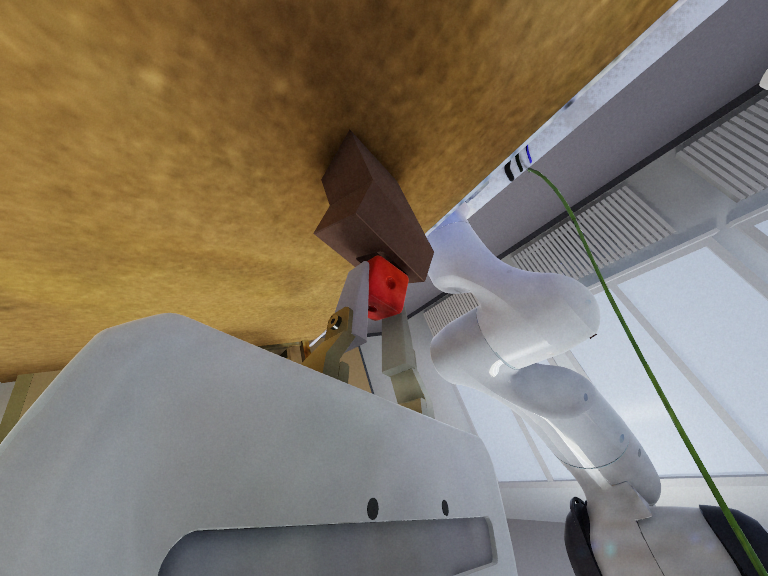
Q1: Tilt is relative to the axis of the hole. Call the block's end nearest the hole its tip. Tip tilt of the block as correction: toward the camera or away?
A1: As correction, the tip should be tilted 9° toward the camera.
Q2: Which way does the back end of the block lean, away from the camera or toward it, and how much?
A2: Toward the camera, 9 degrees.
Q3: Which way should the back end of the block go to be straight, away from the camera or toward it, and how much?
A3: Away from the camera, 9 degrees.
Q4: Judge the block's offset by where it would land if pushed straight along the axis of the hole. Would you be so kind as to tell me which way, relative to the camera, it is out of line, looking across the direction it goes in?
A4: Toward the camera
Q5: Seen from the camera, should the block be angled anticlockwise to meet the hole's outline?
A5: No
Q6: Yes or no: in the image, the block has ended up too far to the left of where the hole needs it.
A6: No
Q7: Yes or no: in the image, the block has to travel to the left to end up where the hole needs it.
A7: Yes
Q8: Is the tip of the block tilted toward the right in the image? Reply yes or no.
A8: no
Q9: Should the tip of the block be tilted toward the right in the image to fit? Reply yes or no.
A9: yes
